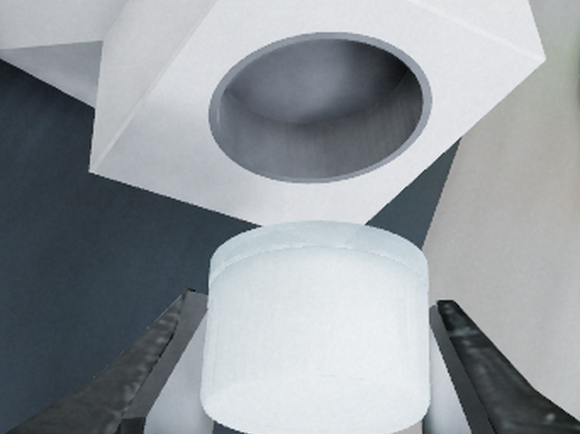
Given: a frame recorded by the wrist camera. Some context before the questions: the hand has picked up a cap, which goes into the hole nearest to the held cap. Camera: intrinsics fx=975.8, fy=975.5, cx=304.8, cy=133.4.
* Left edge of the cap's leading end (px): [208, 270]
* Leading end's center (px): [318, 270]
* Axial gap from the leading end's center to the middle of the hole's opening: 2.47 cm
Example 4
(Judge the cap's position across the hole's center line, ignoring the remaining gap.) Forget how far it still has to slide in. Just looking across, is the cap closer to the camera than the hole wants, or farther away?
farther away
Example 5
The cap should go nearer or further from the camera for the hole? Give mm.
Nearer, 6.5 mm.
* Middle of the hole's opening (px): [320, 114]
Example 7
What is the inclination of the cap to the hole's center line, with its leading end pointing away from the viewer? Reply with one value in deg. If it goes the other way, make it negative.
-8
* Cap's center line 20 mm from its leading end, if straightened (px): [328, 398]
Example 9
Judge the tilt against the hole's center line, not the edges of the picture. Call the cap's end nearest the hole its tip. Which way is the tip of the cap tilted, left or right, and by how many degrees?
Right, 5 degrees
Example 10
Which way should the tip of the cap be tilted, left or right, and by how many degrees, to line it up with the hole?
Left, 5 degrees
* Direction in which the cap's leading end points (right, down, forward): [0.03, -0.85, 0.53]
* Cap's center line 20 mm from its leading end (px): [315, 406]
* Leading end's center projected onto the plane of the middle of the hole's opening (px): [308, 142]
